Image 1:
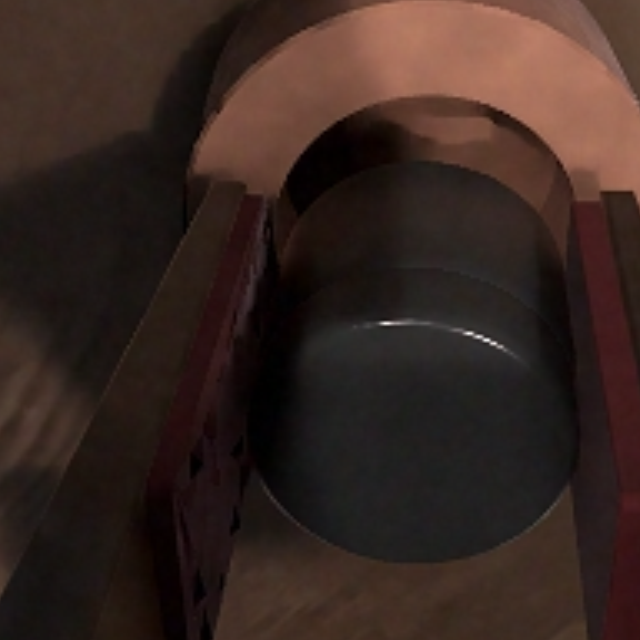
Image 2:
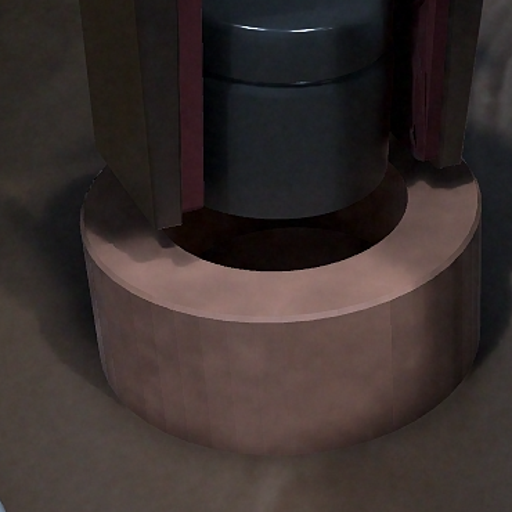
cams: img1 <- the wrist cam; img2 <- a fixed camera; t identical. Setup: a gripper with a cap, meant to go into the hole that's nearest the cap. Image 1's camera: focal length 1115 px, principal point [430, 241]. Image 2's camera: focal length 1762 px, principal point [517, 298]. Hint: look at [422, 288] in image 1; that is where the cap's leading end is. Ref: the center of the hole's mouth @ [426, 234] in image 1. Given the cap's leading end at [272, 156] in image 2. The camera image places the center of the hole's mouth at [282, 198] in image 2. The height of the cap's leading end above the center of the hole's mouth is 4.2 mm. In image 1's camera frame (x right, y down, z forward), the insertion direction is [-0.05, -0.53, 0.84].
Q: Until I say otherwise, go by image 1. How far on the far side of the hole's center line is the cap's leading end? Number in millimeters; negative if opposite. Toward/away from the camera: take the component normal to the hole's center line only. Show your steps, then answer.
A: Image 1: leading end at [422, 288], hole at [426, 234]
Image 2: leading end at [272, 156], hole at [282, 198]
Let g be the gap along the axis, d the offset away from image 1's camera, and s the offset to the right in image 1
s ≈ -1.0 mm
In image 1 it looks 5.8 mm out along the axis: 0.53 g + 0.85 d + 0.01 s = 5.8
In image 2 it looks 5.8 mm out along the axis: 0.84 g + 0.49 d - 0.25 s = 5.8
Solving: g = 4.1 mm, d = 4.3 mm
=> 4.3
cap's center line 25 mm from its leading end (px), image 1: [413, 440]
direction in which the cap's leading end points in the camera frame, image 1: [0.03, -0.52, 0.86]
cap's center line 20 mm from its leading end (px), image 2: [275, 22]
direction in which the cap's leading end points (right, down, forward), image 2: [-0.10, 0.81, 0.57]
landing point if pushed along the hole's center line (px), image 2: [274, 182]
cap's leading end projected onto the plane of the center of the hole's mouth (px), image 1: [420, 266]
